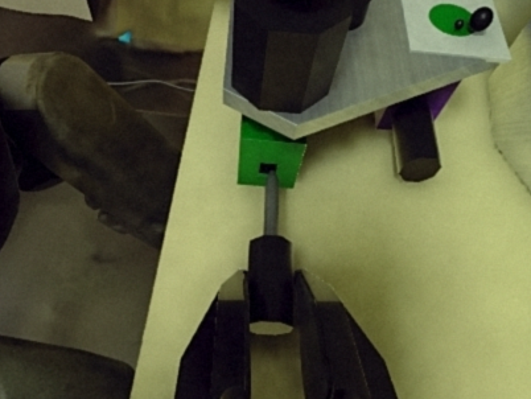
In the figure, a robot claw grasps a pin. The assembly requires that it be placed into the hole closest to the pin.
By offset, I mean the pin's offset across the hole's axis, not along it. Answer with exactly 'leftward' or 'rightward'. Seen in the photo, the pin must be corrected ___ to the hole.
leftward

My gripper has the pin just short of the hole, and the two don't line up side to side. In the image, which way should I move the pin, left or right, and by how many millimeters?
Left, 1.5 mm

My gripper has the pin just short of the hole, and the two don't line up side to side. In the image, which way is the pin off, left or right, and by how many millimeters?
Right, 1.5 mm

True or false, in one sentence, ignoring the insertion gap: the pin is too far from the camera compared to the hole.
False, it is not too far from the camera.

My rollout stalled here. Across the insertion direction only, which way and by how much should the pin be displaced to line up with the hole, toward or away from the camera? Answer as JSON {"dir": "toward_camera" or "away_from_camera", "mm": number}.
{"dir": "away_from_camera", "mm": 2.6}
